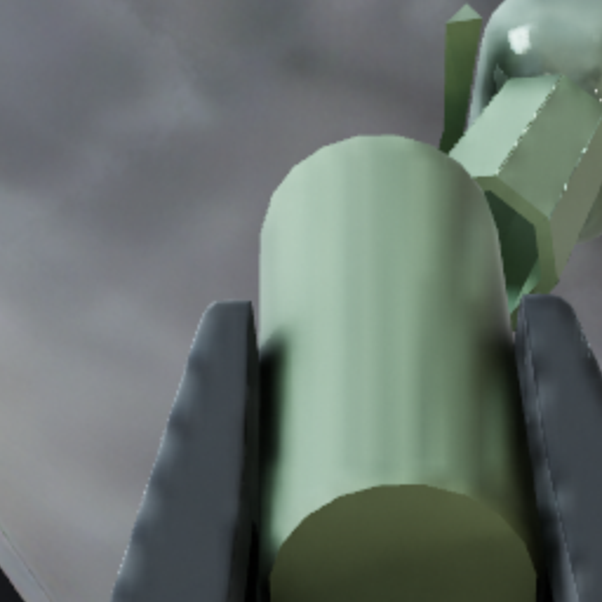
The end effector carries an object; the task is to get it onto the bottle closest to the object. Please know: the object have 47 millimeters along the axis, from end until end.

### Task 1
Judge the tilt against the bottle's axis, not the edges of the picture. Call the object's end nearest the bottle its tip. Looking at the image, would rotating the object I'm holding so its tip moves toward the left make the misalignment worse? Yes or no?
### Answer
Yes
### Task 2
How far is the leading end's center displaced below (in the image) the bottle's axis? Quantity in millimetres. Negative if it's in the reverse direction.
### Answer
-3.4
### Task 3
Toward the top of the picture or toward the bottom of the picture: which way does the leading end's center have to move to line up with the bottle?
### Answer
down
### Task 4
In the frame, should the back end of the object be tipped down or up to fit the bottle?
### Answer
up
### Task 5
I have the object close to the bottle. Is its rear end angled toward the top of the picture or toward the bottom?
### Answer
Bottom
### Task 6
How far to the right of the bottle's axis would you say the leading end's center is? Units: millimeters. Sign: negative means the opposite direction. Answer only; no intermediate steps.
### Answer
-7.1
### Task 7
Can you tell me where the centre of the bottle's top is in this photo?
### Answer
(471, 256)
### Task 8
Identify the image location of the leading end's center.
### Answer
(377, 238)
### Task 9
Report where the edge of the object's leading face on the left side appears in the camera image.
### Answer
(260, 241)
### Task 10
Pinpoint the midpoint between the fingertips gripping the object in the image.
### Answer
(384, 330)
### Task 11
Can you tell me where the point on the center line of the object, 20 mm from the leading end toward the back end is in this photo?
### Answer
(386, 362)
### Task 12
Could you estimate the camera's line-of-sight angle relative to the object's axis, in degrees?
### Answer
29
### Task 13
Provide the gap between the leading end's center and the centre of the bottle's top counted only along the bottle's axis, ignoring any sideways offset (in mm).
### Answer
7.5
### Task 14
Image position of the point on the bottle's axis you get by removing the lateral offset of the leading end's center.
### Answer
(455, 283)
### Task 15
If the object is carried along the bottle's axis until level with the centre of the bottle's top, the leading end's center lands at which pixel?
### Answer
(396, 214)
